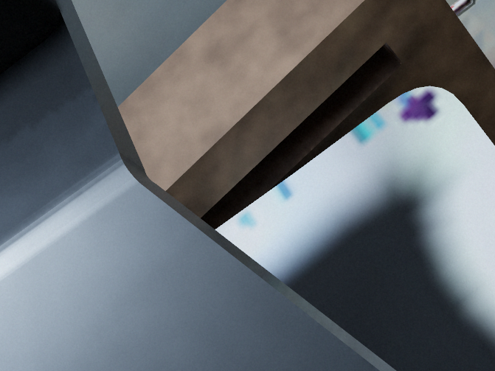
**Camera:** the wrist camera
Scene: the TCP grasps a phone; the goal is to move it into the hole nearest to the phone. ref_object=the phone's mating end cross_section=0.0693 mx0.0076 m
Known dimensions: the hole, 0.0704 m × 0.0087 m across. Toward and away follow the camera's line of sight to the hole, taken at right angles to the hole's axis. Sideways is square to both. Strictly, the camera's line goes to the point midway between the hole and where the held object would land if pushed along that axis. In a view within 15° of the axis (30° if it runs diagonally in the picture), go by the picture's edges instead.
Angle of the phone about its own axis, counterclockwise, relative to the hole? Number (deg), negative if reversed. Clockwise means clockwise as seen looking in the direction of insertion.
-1
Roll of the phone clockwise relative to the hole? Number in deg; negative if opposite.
1
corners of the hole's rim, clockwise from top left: (133, 281), (385, 42), (403, 63), (157, 295)
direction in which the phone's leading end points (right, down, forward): [-0.31, -0.66, 0.68]
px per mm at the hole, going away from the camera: 3.1
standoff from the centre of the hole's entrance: 0.36 cm
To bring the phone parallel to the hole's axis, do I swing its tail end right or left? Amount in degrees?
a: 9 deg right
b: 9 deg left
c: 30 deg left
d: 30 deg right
a
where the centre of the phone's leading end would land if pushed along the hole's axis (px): (294, 167)
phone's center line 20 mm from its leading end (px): (342, 250)
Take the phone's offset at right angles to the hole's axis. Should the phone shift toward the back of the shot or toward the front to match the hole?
Toward the front
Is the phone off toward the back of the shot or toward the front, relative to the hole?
Toward the back
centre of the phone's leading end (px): (303, 178)
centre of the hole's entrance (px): (267, 173)
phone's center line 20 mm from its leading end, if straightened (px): (356, 243)
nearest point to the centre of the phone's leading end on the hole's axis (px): (276, 184)
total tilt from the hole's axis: 9 deg
